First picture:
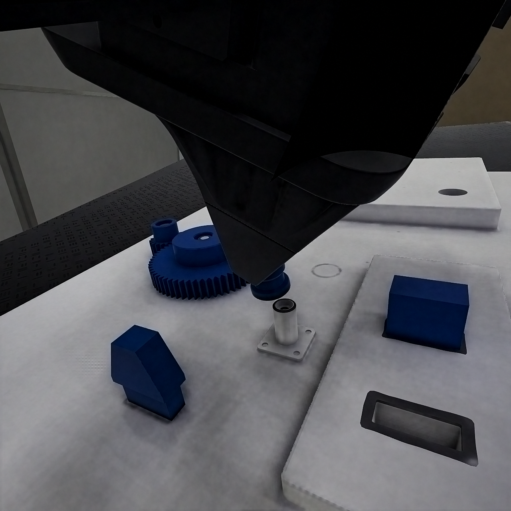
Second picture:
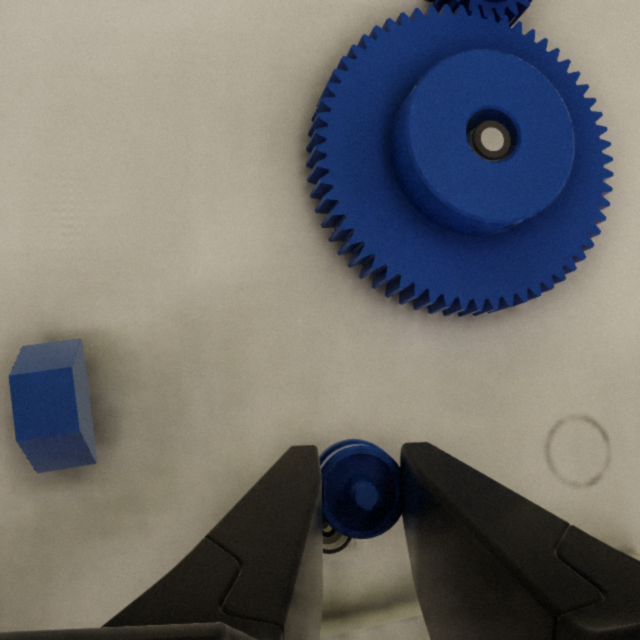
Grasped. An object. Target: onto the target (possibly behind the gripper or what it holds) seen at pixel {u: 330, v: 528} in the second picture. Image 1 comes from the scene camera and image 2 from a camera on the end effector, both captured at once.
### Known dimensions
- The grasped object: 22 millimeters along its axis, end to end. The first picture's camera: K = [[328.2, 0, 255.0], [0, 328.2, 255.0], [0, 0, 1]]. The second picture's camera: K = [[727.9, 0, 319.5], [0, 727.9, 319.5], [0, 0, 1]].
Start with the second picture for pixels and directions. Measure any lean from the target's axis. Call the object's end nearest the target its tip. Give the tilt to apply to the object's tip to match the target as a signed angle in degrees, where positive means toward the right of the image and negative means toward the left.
-9°
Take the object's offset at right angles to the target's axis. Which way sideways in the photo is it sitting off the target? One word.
right
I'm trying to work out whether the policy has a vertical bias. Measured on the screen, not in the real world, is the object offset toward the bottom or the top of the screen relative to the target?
Top
